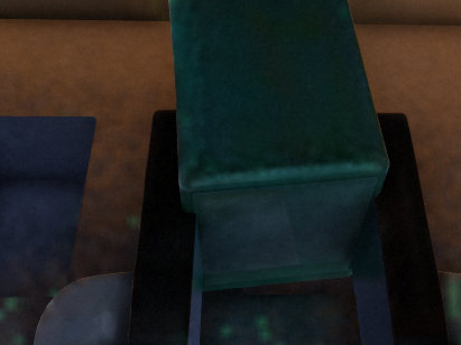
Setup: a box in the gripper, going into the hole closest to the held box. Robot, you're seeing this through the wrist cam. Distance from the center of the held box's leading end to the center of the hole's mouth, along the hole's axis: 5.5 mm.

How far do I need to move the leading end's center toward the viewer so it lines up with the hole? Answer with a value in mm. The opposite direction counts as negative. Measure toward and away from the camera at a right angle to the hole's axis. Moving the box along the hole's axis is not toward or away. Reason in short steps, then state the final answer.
Leading end at (261, 185), hole at (312, 196)
Gap along the axis ≈ 5.5 mm
Pushed straight in, it lands at (260, 202)
Its miss has a component of 11.2 px toward the viewer
Scale that way ≈ 4.16 px/mm
Offset = 11.2 / 4.16 = 2.7 mm
Final answer: -2.7
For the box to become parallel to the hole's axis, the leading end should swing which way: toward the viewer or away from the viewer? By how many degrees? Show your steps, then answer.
If it were straight, the box would be seen about 36° from end-on
It's seen about 30° from end-on
Its tail end leans 36 - 30 = 6° toward the viewer, so its leading end points away from the viewer
Final answer: 6 degrees toward
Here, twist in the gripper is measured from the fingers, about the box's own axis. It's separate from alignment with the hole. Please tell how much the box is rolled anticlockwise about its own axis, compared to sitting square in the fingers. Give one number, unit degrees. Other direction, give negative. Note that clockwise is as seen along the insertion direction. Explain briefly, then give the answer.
Across its leading end, its midline runs from (188, 192) to (332, 179)
Square in the fingers, that would run from (188, 186) to (333, 185)
So it's rolled about 5° anticlockwise
Final answer: +5
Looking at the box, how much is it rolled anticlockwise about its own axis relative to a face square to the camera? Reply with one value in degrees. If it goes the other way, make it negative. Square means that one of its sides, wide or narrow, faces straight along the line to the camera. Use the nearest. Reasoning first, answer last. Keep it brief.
Across its leading end, its midline runs from (188, 192) to (332, 179)
Square to the camera, that would run from (189, 182) to (333, 188)
So it's rolled about 9° anticlockwise
Final answer: +9
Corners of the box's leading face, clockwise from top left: (184, 106), (316, 96), (353, 279), (195, 296)
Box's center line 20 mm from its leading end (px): (264, 124)
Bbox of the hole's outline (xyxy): [239, 117, 400, 294]
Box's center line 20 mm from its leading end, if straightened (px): (265, 115)
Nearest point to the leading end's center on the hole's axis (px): (315, 180)
